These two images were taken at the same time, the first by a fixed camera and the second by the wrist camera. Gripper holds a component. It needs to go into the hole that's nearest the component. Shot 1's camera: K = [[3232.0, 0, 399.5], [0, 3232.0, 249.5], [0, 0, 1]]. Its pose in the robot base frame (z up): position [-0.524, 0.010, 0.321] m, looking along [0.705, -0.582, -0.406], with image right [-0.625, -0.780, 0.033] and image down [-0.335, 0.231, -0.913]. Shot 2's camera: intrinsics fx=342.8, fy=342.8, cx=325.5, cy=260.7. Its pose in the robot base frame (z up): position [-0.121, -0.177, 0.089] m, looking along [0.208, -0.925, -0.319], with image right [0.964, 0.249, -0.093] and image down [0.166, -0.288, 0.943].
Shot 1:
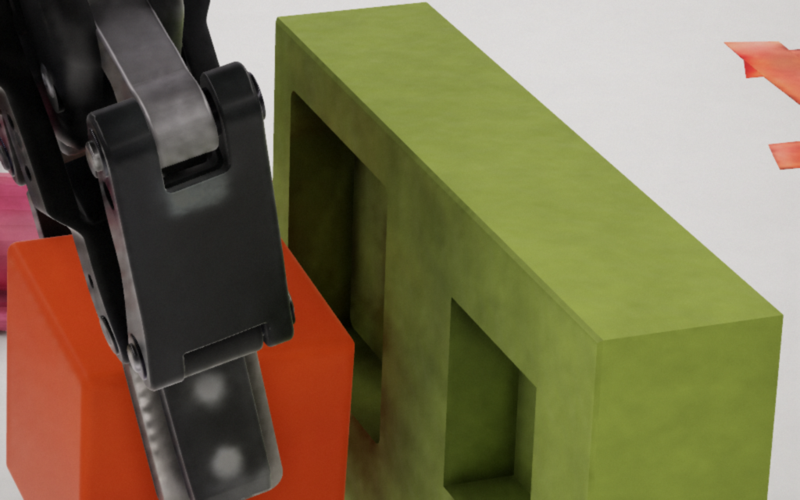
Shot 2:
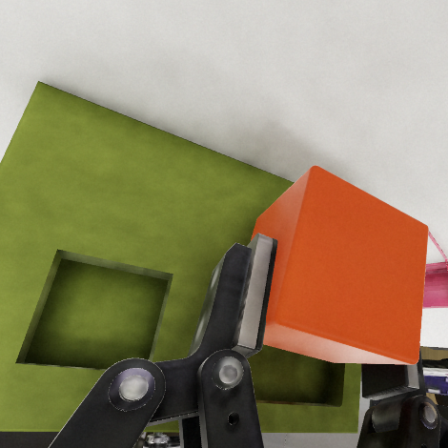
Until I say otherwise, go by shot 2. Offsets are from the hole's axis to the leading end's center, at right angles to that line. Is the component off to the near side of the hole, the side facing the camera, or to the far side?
near

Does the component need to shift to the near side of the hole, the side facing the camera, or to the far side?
far

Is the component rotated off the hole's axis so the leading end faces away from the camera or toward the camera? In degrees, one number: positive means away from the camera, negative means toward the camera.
1

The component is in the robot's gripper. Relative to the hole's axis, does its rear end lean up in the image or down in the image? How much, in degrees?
Up, 1°

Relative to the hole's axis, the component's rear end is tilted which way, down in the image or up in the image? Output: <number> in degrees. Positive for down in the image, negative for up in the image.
-1

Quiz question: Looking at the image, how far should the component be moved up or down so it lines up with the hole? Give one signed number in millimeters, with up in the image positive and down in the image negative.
-21.6 mm

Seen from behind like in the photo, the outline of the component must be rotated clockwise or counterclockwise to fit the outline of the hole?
counterclockwise
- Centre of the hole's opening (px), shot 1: (334, 264)
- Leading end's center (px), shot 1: (302, 387)
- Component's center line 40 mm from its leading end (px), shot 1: (94, 419)
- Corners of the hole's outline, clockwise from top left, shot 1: (291, 87), (388, 188), (379, 447), (286, 332)
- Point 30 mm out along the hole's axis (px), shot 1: (179, 284)
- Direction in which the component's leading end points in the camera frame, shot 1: [0.93, -0.13, 0.35]
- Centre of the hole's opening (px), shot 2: (298, 342)
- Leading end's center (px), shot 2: (295, 290)
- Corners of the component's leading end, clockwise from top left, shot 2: (256, 216), (351, 257), (334, 363), (221, 334)
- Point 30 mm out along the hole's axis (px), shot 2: (336, 339)
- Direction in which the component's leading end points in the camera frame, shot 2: [-0.52, 0.24, 0.82]
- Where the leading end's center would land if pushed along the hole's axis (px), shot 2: (286, 293)
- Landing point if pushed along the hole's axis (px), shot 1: (348, 380)
